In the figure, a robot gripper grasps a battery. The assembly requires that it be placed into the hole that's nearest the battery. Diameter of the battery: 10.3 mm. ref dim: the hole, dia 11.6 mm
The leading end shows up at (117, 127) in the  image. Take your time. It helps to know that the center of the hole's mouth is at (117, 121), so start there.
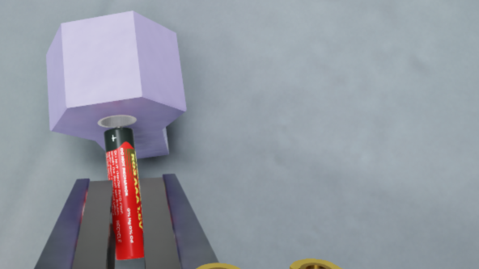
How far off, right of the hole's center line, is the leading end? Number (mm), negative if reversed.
0
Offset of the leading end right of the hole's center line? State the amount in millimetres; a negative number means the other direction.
0
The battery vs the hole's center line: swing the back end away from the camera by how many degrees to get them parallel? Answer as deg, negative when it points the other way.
-5
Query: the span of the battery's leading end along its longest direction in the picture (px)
30 px
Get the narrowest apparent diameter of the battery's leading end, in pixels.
6 px
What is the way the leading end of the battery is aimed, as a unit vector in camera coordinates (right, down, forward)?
[-0.10, -0.97, 0.24]
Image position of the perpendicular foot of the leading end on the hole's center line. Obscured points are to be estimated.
(117, 128)
